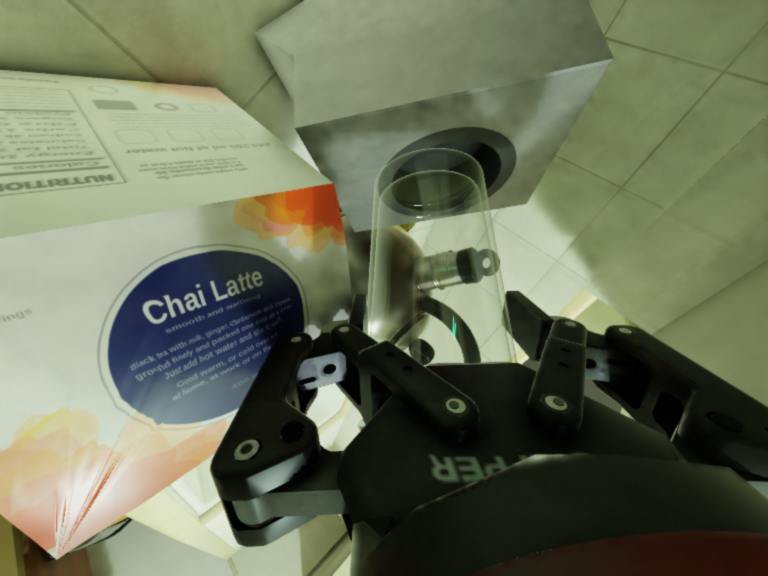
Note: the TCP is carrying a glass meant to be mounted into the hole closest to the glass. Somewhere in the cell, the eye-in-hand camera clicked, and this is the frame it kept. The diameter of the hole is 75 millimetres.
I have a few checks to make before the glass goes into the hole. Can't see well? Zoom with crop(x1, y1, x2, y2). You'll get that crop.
crop(240, 0, 640, 400)
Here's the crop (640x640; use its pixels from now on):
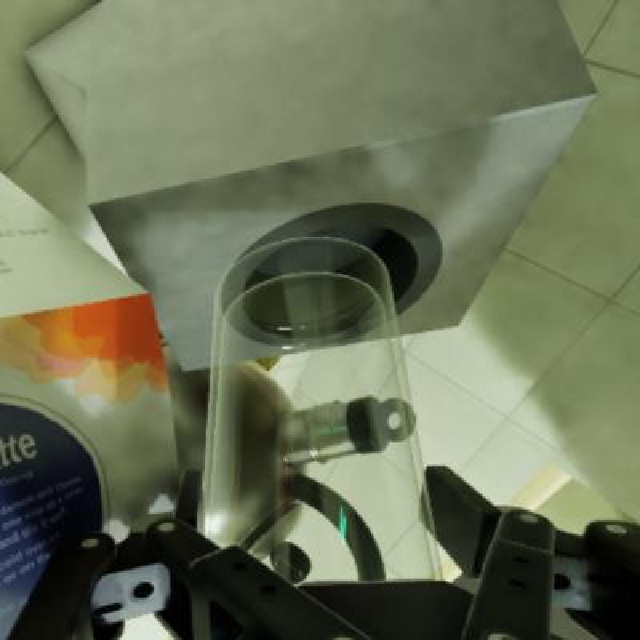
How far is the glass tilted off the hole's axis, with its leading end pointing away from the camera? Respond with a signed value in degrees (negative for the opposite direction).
-4
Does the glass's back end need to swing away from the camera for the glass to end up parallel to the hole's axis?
no
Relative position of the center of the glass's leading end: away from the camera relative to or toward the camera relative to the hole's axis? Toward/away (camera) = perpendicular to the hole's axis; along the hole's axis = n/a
toward
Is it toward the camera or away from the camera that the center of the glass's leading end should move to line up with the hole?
away
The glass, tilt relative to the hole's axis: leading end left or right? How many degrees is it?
5° right
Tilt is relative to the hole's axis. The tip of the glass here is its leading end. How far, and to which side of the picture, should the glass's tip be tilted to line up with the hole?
5° to the left
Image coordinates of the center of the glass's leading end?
(299, 288)
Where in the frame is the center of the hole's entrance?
(326, 291)
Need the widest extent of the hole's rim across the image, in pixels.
181
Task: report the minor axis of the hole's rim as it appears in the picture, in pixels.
104
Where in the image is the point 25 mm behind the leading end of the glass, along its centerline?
(302, 346)
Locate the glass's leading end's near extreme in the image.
(286, 236)
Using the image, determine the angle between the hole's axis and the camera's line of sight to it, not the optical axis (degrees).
56
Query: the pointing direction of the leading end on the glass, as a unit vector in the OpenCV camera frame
[-0.02, -0.98, 0.19]
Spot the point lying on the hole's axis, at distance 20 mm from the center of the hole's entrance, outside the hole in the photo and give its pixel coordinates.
(334, 331)
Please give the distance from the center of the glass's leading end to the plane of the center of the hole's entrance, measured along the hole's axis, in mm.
6.6
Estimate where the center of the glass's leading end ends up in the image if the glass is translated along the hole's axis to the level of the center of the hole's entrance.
(297, 275)
